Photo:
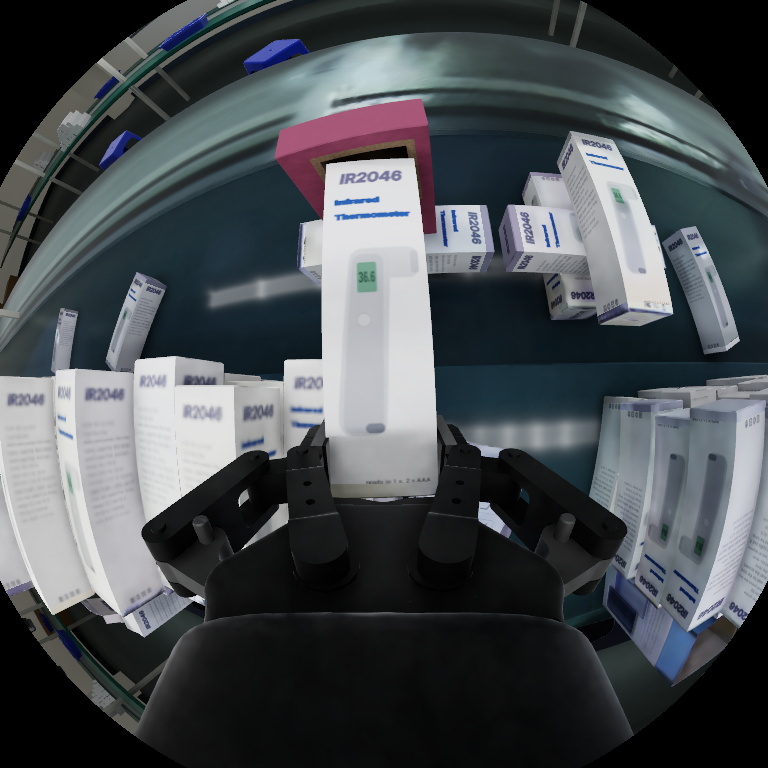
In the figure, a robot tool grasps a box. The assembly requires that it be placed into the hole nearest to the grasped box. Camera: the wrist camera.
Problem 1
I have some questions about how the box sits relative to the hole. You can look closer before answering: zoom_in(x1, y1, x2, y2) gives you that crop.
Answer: zoom_in(190, 90, 550, 450)
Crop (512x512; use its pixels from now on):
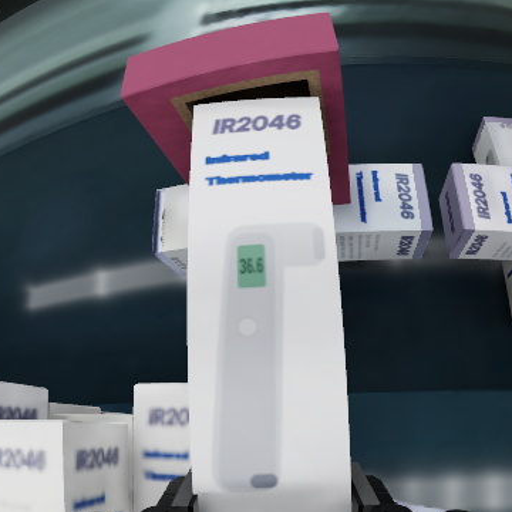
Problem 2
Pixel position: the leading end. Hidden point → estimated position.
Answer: [259, 134]
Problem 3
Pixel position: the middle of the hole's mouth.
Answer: [258, 126]
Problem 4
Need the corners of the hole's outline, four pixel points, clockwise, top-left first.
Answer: [184, 103], [307, 79], [320, 149], [220, 165]
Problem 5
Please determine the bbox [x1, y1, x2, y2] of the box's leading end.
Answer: [194, 95, 318, 168]
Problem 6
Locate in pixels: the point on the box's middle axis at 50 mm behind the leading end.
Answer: [263, 232]
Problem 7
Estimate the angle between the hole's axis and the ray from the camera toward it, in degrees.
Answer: 48 deg
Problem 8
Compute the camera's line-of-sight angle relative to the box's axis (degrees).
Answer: 50 deg
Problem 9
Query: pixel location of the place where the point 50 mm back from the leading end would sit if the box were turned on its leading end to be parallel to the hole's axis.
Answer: [265, 232]
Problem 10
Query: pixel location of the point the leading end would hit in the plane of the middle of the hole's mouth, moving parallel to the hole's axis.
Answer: [259, 128]
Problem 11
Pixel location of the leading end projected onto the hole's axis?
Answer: [258, 131]
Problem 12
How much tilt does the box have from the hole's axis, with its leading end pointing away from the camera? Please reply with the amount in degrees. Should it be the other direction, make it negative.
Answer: 0
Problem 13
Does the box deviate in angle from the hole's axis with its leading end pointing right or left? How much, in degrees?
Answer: Right, 1 deg
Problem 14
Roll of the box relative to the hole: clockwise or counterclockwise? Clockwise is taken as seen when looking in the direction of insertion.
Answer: Clockwise
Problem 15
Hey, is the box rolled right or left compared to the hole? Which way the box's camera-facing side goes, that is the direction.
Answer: Right
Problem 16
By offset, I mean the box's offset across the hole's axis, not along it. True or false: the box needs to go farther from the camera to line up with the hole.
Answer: False
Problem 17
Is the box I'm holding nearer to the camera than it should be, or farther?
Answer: It's farther than it should be.
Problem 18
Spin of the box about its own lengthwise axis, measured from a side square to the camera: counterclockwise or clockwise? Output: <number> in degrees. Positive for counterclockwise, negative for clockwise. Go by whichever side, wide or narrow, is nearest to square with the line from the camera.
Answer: +2
